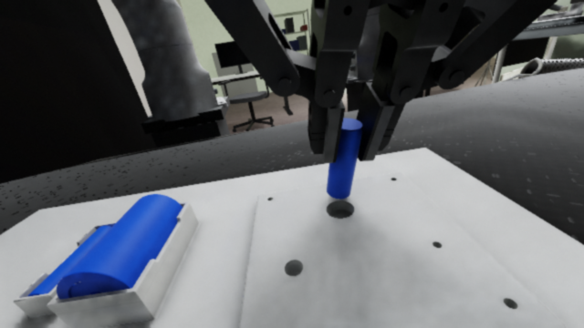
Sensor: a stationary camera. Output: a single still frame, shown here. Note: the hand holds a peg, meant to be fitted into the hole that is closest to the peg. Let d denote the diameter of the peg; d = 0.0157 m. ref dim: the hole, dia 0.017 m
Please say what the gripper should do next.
Swing the peg's upper end 9 deg left and 8 deg away from the camera, pivoting on its leading end. Move the peg 11 mm toward the camera. Then slide it straight in.
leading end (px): [338, 191]
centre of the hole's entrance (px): [340, 208]
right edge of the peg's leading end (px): [350, 192]
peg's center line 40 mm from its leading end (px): [346, 138]
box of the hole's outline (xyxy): [326, 200, 354, 218]
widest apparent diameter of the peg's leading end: 24 px
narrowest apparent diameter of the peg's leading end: 16 px
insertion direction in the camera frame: [0.15, 0.89, 0.44]
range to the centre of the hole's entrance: 14.7 cm
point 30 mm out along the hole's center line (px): [337, 167]
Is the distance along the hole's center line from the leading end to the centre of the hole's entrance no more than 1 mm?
no
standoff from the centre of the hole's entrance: 6 mm
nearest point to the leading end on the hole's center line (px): [339, 201]
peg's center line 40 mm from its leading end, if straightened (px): [334, 134]
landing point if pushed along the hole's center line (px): [338, 198]
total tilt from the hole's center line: 12 deg
